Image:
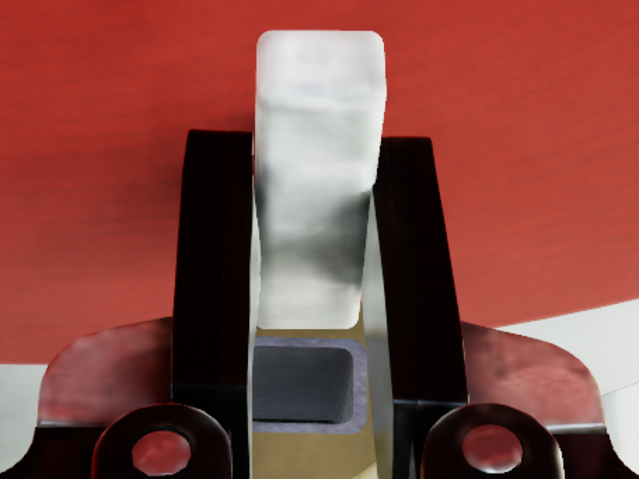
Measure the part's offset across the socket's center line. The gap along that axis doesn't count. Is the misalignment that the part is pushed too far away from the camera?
Yes
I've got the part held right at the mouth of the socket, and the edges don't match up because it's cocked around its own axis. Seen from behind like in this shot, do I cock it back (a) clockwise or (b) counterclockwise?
a
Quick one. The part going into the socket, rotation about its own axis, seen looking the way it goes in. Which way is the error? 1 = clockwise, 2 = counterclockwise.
2
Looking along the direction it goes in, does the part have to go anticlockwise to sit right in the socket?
No
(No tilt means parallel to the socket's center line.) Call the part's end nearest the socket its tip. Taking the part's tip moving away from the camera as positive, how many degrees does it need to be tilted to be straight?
5°
